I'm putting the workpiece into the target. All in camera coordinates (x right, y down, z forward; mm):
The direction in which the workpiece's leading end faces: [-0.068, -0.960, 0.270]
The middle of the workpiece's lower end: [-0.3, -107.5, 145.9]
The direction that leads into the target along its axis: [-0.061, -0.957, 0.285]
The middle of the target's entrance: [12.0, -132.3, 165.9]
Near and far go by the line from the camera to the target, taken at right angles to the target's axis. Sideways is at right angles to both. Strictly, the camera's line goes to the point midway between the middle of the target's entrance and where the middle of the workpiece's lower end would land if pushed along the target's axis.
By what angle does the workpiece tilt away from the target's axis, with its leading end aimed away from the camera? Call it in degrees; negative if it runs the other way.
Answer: -1

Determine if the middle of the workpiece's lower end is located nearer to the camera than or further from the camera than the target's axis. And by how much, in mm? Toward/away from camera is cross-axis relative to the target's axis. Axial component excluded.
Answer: 14 mm nearer

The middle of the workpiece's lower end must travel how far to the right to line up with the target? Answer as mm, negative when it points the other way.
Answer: 12

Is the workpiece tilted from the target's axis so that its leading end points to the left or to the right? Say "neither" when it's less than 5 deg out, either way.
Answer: neither
